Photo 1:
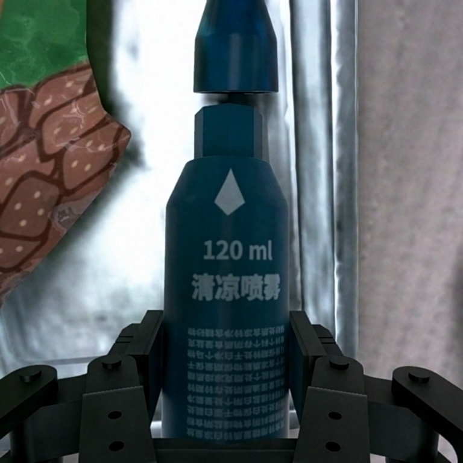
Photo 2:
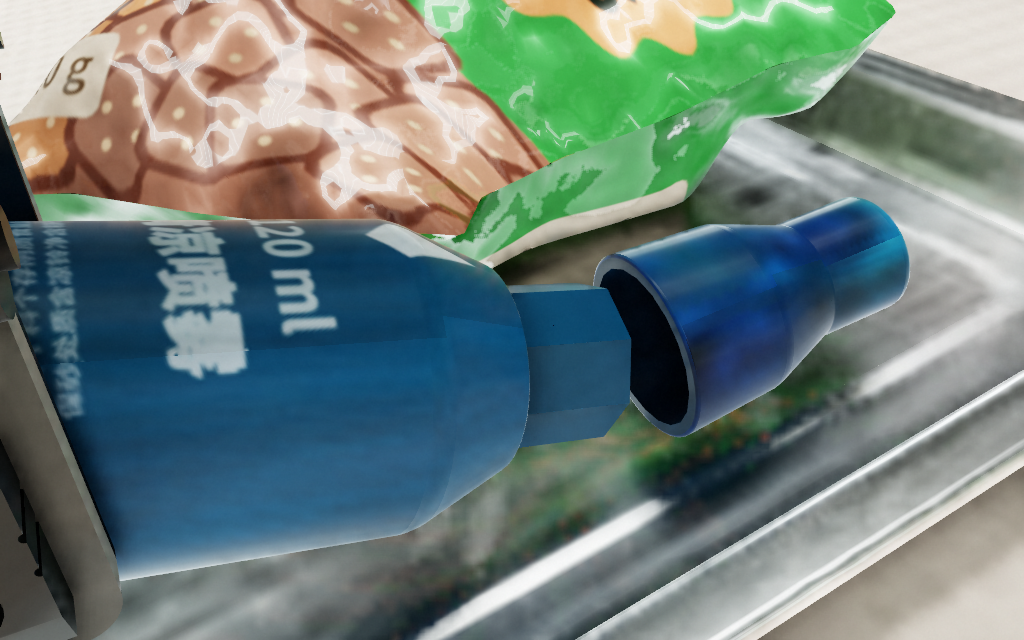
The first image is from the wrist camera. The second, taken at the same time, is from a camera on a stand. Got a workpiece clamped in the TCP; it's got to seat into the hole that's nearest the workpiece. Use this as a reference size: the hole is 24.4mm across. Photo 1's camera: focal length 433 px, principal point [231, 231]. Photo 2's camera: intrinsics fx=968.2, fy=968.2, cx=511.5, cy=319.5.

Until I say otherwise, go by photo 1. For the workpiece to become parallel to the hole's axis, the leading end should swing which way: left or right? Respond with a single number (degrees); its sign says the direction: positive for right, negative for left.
-0.8

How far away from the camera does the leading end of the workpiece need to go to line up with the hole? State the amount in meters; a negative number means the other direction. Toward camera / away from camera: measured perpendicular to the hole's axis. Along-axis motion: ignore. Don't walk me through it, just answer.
-0.0003

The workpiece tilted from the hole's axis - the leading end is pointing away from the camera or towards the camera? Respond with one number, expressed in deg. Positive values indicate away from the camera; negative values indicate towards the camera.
+19.9

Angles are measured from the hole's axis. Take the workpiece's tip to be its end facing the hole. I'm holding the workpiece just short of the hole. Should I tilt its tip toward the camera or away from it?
Toward the camera.
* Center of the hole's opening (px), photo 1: [235, 92]
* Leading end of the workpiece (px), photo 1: [228, 115]
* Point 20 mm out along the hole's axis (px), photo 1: [235, 151]
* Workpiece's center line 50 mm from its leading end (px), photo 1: [226, 259]
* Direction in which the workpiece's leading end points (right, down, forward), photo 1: [0.01, -1.00, 0.07]
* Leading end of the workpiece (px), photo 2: [589, 358]
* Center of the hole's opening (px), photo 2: [641, 347]
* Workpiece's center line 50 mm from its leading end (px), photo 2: [250, 387]
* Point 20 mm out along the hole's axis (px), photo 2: [522, 397]
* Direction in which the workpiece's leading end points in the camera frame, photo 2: [0.89, -0.05, 0.45]
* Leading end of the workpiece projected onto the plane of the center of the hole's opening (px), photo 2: [632, 340]
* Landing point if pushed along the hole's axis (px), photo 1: [228, 92]

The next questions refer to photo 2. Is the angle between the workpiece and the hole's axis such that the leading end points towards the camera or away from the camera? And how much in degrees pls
Away, 13.0°

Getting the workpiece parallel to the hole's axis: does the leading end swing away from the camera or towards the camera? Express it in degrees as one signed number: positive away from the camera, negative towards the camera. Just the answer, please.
-13.0

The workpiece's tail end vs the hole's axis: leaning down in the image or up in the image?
Up

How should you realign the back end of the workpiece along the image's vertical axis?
Tilt it down
